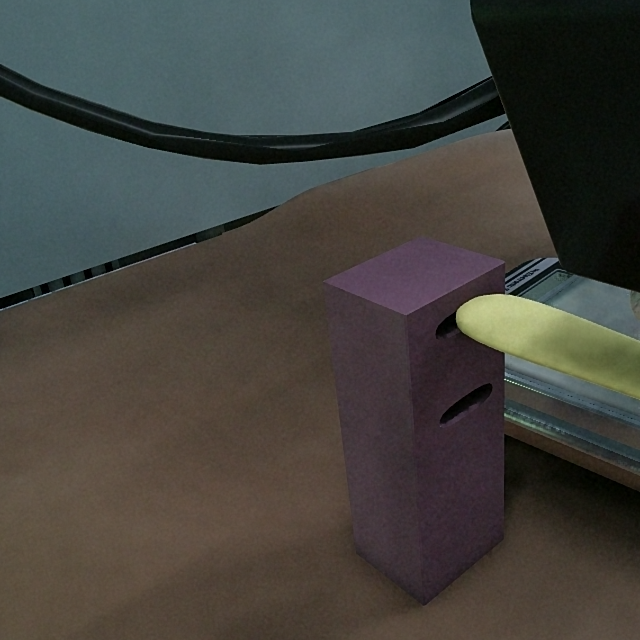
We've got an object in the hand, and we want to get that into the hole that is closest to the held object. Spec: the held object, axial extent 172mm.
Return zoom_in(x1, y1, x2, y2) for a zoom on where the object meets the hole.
zoom_in(330, 180, 640, 490)
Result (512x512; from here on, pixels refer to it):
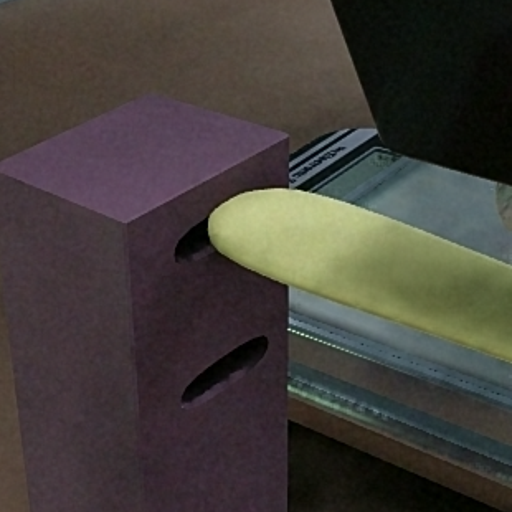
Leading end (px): [223, 207]
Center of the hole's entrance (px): [222, 227]
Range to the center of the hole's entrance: 21.1 cm
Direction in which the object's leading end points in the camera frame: [-0.64, -0.30, 0.71]
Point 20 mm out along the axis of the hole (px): [320, 264]
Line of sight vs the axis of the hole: 55°
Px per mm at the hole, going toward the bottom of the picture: 5.9
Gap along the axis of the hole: 0.1 mm
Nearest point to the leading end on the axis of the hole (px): [222, 227]
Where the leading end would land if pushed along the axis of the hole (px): [222, 207]
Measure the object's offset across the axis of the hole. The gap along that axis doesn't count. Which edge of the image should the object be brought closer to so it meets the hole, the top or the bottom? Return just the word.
bottom
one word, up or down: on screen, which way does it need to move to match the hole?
down
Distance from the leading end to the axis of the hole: 3.7 mm
